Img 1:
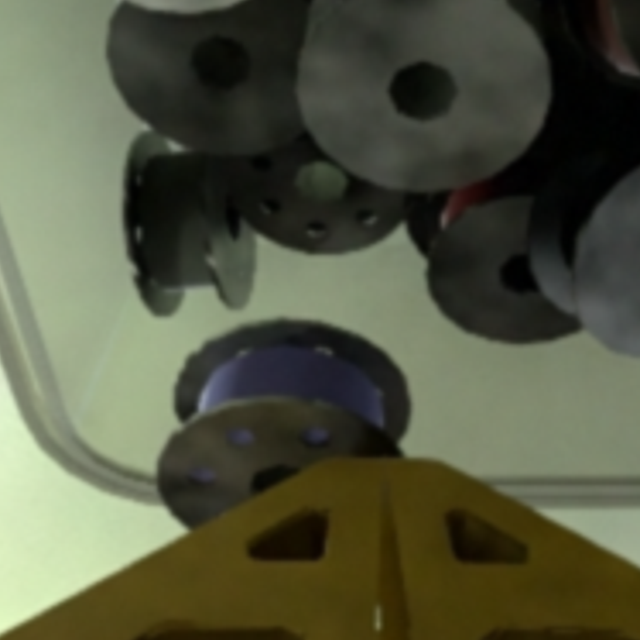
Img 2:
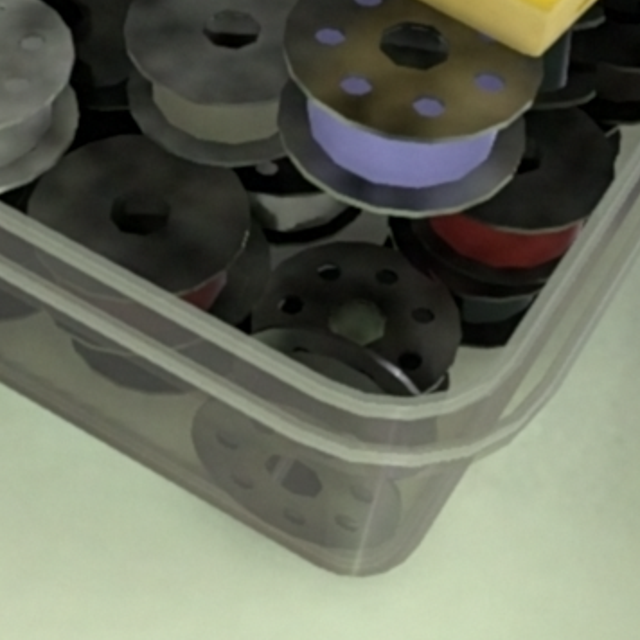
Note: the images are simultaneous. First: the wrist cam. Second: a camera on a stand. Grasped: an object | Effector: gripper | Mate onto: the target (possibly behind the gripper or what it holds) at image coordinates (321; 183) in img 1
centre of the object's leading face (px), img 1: (293, 403)
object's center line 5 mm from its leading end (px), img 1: (288, 449)
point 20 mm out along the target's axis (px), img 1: (305, 315)
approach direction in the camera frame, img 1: [0.03, -0.59, 0.80]
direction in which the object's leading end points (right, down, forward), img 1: [0.02, -0.59, 0.80]
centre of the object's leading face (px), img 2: (401, 123)
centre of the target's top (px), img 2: (357, 321)
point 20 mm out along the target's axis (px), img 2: (377, 185)
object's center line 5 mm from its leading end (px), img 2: (409, 80)
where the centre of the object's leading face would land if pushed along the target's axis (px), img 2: (368, 331)
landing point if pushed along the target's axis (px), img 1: (318, 194)
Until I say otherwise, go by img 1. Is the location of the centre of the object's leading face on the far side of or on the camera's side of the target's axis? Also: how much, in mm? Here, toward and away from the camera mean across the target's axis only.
far side, 2 mm
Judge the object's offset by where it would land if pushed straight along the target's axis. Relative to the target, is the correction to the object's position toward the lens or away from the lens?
Toward the lens
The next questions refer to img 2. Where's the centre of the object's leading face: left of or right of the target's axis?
right
